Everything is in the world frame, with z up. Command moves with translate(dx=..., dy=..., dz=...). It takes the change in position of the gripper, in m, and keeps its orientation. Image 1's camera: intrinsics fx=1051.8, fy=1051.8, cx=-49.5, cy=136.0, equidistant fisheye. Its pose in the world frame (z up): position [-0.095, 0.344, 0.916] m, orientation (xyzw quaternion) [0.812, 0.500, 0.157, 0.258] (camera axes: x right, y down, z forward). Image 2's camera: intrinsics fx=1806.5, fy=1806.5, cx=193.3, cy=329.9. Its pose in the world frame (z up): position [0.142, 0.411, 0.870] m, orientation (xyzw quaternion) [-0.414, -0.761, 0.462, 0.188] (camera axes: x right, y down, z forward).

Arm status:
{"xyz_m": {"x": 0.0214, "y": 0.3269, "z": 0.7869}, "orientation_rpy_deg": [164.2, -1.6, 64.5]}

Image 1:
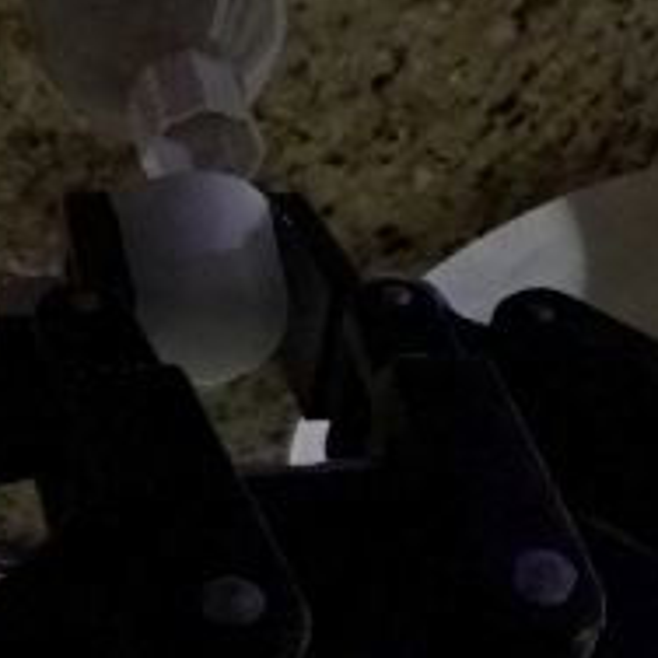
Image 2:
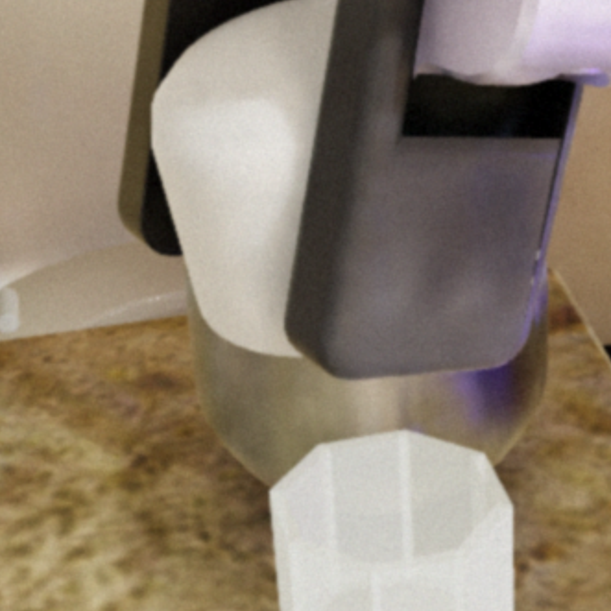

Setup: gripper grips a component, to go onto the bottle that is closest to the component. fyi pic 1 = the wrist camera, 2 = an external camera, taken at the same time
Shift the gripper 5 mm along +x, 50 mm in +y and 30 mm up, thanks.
translate(dx=0.0050, dy=0.0500, dz=0.0300)

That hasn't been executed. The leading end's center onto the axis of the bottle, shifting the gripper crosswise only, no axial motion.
translate(dx=0.0045, dy=0.0062, dz=0.0000)
